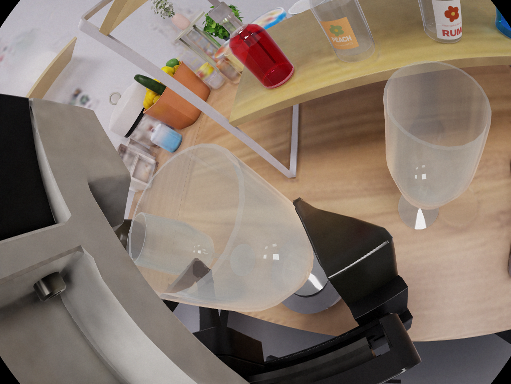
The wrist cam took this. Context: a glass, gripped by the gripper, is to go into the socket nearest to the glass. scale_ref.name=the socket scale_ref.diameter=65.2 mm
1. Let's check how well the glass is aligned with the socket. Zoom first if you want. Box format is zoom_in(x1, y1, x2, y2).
zoom_in(110, 124, 370, 384)
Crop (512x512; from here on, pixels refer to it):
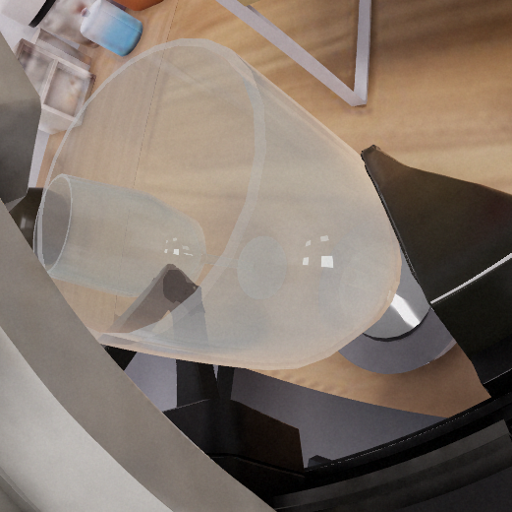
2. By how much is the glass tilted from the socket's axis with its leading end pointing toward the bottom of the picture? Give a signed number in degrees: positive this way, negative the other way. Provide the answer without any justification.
4
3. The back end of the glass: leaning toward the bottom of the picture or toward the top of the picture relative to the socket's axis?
up
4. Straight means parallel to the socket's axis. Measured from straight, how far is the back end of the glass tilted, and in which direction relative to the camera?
9°, toward the camera
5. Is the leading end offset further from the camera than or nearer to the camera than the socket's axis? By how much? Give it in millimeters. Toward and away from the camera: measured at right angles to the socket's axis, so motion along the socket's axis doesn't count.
nearer, 11.0 mm
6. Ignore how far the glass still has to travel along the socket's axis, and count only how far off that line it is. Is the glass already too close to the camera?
Yes
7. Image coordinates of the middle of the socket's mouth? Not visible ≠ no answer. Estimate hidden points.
[386, 294]
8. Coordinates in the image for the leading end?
[385, 289]
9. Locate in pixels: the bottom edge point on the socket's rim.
[382, 341]
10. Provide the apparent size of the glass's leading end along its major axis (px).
99 px
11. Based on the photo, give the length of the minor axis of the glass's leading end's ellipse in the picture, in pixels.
93 px
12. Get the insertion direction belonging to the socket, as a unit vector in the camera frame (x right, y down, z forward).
[0.60, 0.34, 0.72]
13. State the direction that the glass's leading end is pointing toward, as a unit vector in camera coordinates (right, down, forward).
[0.45, 0.43, 0.78]
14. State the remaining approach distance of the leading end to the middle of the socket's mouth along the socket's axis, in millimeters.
27.6 mm
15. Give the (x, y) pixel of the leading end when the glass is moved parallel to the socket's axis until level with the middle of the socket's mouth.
[401, 290]
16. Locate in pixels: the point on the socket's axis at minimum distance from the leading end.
[368, 293]
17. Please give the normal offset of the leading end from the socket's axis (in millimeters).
11.4 mm
